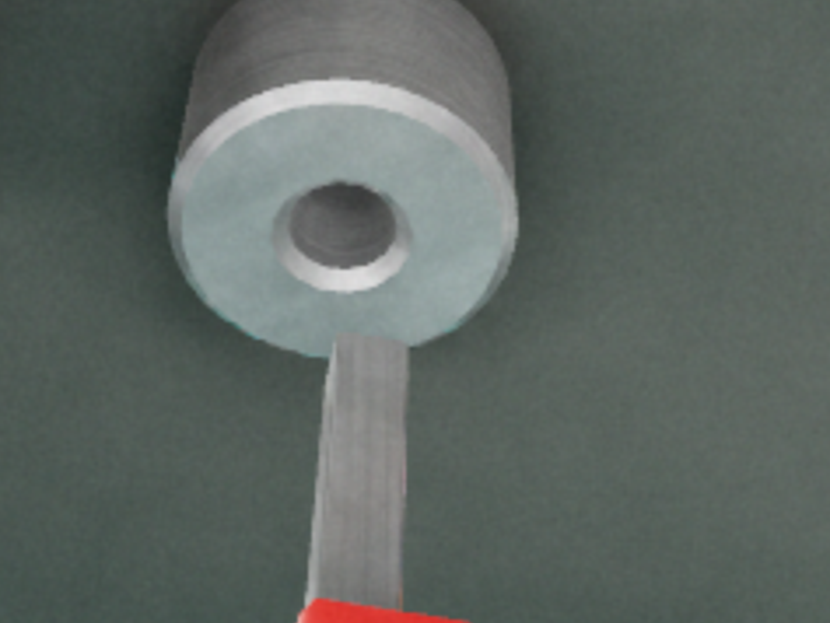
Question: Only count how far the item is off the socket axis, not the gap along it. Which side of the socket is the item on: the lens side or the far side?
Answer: the lens side
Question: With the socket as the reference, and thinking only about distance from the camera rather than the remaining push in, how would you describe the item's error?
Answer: Closer to the camera than the target
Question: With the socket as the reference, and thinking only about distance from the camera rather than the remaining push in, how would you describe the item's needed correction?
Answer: Further from the camera
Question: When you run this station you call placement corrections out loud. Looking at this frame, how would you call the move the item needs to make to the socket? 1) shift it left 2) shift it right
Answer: 1
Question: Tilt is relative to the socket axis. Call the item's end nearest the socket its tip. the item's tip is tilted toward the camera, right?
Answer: no
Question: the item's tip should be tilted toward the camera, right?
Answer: yes
